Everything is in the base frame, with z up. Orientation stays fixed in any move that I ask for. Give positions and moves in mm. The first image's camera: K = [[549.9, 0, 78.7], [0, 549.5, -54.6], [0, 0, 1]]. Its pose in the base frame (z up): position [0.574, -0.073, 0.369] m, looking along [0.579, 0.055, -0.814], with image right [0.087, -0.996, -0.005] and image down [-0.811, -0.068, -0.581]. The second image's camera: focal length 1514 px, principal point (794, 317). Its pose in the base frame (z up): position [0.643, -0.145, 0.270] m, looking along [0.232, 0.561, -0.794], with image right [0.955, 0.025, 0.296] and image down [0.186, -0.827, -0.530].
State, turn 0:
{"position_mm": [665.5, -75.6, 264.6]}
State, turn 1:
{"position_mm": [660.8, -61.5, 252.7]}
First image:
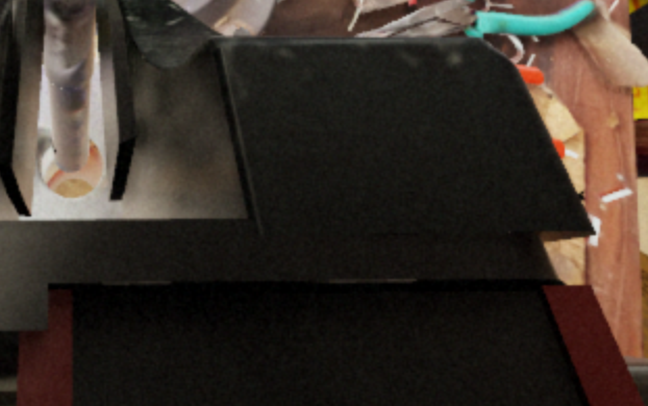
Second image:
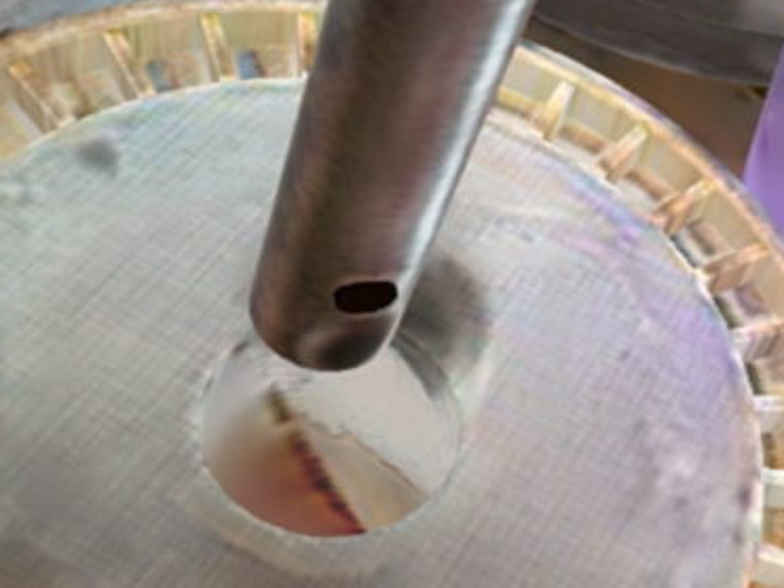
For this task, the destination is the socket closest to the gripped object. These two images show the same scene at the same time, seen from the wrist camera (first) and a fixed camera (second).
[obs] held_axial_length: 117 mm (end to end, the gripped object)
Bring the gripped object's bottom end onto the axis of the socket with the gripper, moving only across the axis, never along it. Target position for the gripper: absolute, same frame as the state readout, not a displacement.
[662.8, -61.4, 252.7]

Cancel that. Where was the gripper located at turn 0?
[665.5, -75.6, 264.6]

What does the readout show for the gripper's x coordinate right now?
660.8 mm

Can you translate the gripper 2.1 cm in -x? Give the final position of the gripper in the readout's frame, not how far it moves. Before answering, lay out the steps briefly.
Now at [660.8, -61.5, 252.7]
Move by [-21.0, 0.0, 0.0]
x: 660.8 - 21.0 = 639.8
y: -61.5 + 0.0 = -61.5
z: 252.7 + 0.0 = 252.7
Final answer: [639.8, -61.5, 252.7]
